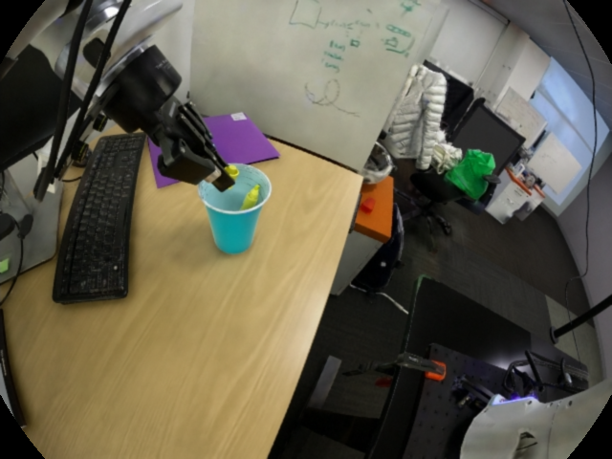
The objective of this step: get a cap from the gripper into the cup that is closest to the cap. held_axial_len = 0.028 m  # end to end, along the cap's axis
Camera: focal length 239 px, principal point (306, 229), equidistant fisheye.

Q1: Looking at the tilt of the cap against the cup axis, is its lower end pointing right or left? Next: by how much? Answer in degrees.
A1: Left, 13°

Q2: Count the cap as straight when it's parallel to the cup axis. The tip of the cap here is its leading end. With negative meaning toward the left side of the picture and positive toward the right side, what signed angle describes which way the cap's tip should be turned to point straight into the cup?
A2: +13°

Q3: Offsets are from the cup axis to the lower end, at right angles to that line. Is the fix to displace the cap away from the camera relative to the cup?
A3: Yes

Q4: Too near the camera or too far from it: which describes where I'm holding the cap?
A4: Too near the camera.

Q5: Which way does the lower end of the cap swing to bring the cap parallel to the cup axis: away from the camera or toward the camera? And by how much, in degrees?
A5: Away, 5°

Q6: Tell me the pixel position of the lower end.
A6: (227, 185)

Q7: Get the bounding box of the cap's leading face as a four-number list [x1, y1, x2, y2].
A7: [221, 181, 232, 189]

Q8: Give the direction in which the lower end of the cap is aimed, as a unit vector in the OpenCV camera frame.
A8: [-0.42, 0.66, 0.62]

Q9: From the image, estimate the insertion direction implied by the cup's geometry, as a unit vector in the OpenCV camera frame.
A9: [-0.23, 0.61, 0.76]

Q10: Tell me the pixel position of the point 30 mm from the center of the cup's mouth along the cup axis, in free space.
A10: (235, 166)

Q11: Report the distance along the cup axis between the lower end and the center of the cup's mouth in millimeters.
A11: 7.4 mm

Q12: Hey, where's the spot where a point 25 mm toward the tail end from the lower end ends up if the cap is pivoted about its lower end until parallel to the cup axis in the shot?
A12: (227, 169)
